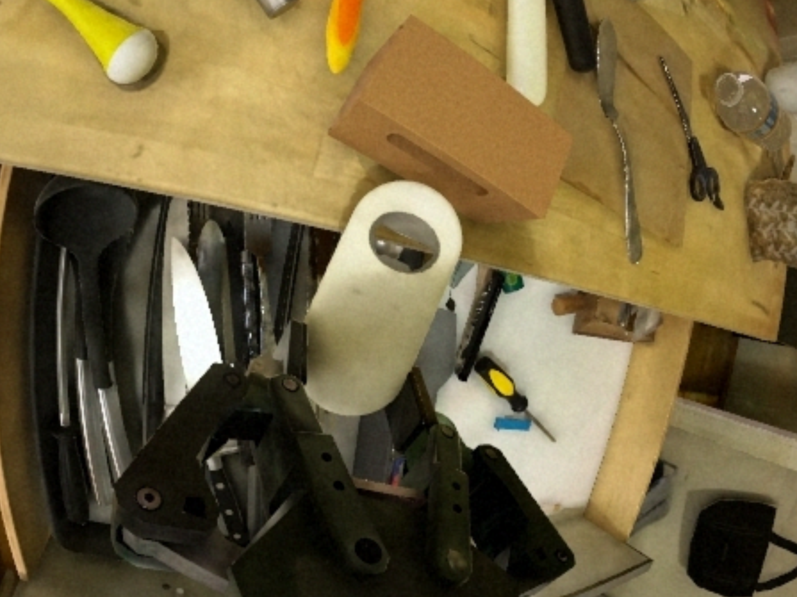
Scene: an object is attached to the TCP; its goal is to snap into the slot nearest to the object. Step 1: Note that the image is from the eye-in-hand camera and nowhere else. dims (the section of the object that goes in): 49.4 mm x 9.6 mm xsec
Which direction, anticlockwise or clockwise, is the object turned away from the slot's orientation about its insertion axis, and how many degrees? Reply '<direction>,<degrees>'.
anticlockwise,14

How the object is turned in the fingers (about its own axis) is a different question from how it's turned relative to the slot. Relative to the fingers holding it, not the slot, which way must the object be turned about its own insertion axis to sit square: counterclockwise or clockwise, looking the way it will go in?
Clockwise
